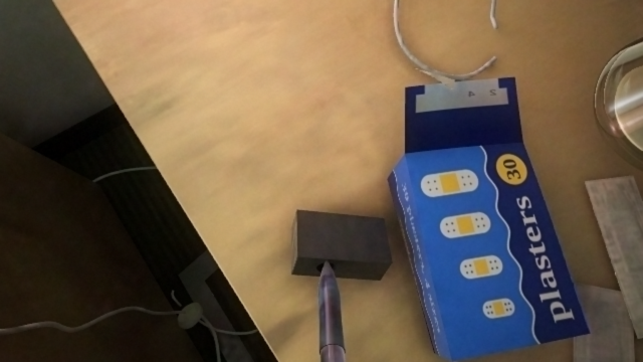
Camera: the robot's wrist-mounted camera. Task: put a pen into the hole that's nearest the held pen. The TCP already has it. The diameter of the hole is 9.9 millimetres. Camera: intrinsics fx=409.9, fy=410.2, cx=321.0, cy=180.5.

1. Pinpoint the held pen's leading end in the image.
[326, 261]
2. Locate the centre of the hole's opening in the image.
[326, 267]
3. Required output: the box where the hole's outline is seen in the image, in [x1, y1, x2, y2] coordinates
[316, 262, 336, 272]
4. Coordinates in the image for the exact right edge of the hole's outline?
[336, 267]
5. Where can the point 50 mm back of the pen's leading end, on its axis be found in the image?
[332, 351]
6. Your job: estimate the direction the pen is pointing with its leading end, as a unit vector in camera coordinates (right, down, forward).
[-0.03, -0.52, 0.85]
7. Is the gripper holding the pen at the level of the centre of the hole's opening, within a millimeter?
Yes
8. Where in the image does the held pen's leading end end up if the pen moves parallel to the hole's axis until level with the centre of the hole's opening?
[326, 260]
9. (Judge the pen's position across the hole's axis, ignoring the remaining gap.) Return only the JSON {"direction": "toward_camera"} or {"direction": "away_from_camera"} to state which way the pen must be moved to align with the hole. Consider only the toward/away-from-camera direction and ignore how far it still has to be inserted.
{"direction": "away_from_camera"}
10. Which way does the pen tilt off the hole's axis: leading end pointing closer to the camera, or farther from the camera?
Farther
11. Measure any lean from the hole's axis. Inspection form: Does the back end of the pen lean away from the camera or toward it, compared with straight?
The back end leans 17° toward the camera.
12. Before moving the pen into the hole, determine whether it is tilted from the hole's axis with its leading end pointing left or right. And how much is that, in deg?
0°
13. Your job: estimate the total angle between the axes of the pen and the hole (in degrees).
17°
